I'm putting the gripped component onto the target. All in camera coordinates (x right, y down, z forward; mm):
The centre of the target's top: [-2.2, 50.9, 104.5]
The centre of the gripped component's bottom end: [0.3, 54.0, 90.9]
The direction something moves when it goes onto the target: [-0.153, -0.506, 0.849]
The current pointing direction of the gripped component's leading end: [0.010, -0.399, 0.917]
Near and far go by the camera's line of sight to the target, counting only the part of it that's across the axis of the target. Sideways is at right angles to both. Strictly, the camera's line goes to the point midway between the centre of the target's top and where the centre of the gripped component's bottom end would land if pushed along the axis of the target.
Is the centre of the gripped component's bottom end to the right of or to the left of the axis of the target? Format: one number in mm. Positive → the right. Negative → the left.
0.8

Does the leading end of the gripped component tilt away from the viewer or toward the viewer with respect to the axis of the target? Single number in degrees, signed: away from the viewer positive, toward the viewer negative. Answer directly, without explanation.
8

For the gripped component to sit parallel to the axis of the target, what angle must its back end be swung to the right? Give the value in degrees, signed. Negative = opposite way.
9

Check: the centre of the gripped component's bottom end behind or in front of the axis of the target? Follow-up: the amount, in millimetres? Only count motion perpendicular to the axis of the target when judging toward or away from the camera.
In front, 4.3 mm
